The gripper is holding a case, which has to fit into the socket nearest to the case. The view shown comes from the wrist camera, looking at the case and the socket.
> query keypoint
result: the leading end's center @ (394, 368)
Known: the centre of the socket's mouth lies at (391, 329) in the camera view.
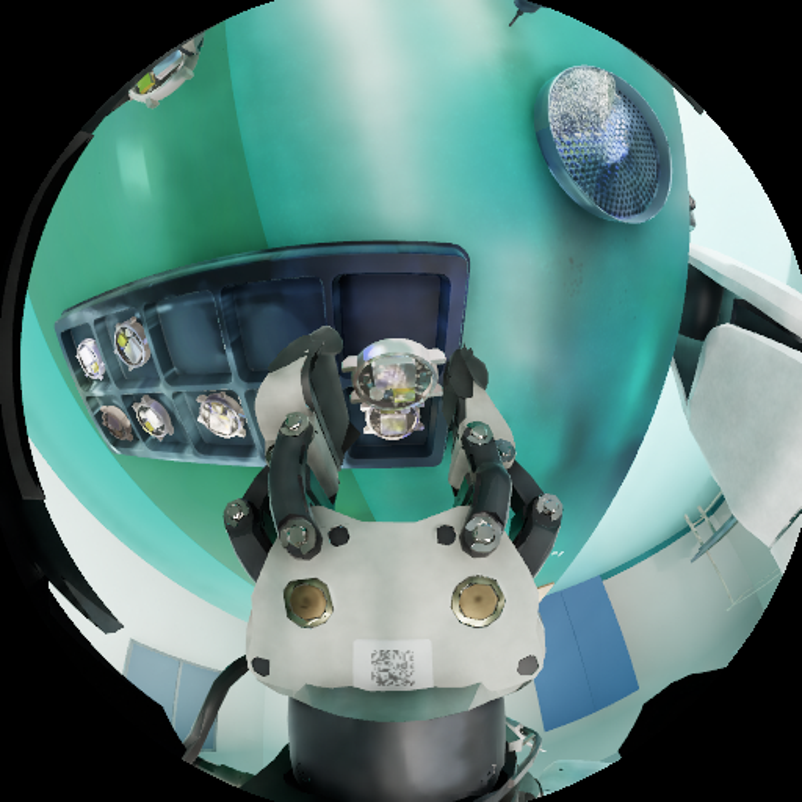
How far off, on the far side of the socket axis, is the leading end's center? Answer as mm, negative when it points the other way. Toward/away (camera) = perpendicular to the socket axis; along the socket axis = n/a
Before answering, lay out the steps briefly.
Leading end at (394, 368), socket at (391, 329)
Gap along the axis ≈ 36.9 mm
Pushed straight in, it lands at (391, 337)
Its miss has a component of 8.1 px to the far side
Scale that way ≈ 1.67 px/mm
Offset = 8.1 / 1.67 = 4.9 mm
So: +4.9
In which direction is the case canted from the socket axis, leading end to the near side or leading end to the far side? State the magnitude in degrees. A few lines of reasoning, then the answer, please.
If it were straight, the case would be seen about 28° from end-on
It's seen about 43° from end-on
Its rear end leans 43 - 28 = 15° to the far side, so its leading end points to the near side
So: 15° to the near side
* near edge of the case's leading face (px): (390, 336)
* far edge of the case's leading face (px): (396, 395)
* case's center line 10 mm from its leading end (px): (395, 384)
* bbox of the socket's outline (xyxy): [331, 274, 450, 379]
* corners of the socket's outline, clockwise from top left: (331, 274), (450, 275), (441, 378), (339, 379)
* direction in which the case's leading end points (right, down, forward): [-0.07, -0.76, 0.65]
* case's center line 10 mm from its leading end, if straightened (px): (395, 379)
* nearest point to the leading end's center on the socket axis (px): (394, 358)
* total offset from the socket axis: 4.9 mm
